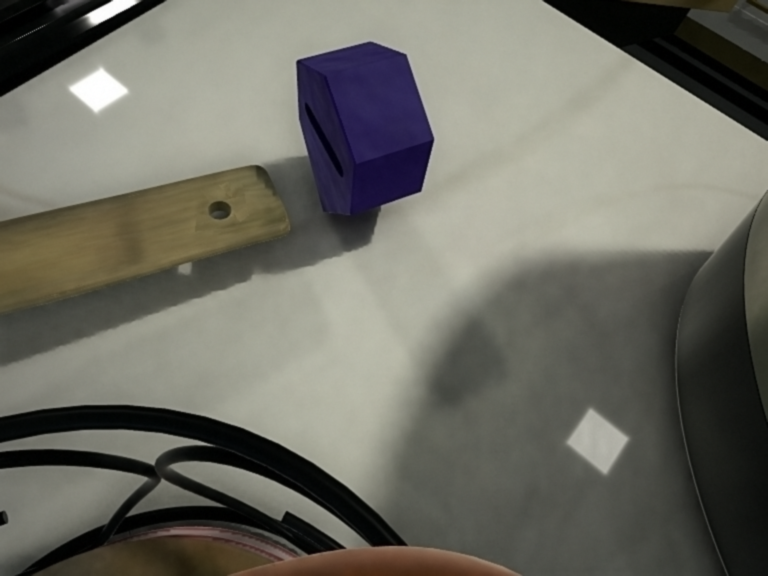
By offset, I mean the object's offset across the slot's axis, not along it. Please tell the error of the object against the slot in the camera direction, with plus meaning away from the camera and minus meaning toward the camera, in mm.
+9.0 mm

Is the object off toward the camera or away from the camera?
away from the camera

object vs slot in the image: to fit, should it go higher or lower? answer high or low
high

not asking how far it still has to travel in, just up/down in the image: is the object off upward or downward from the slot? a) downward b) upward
a

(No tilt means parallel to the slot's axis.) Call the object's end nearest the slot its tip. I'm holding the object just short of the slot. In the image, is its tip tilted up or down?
Down

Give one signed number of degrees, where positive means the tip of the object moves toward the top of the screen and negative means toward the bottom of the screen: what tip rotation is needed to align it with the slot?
4

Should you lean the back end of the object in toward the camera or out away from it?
away
